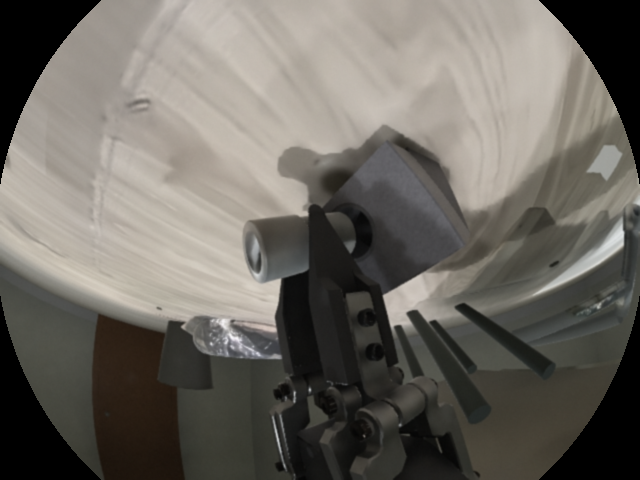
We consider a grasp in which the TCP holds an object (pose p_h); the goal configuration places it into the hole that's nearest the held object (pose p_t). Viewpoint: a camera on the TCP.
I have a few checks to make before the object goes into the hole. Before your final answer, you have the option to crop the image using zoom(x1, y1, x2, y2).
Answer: zoom(210, 170, 420, 380)
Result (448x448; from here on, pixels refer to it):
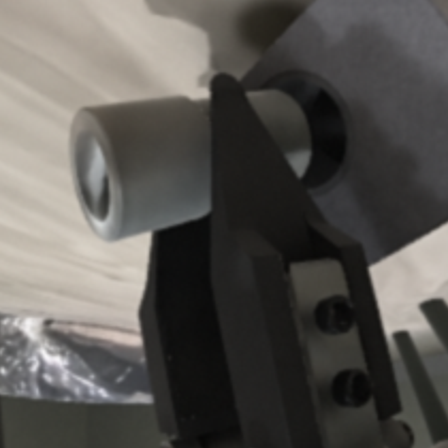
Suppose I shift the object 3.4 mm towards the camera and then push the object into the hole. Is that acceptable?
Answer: Not yet. Swing the object's rear end 11° towards the camera, pivoting on its leading end. Then make that move, and slide it straight in.
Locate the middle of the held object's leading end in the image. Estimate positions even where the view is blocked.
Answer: [277, 137]
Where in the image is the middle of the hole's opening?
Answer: [297, 135]
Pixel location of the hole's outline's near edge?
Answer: [344, 123]
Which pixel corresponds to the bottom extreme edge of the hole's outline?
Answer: [310, 189]
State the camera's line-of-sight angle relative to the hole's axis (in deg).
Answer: 35°
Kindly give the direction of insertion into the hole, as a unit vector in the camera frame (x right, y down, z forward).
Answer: [0.66, -0.17, 0.74]
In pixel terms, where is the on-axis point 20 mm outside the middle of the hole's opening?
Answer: [235, 150]
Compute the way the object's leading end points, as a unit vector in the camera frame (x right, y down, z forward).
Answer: [0.79, -0.16, 0.59]
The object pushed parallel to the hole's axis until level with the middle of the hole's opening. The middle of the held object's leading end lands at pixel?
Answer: [284, 136]
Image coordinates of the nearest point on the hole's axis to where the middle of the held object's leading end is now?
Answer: [290, 136]
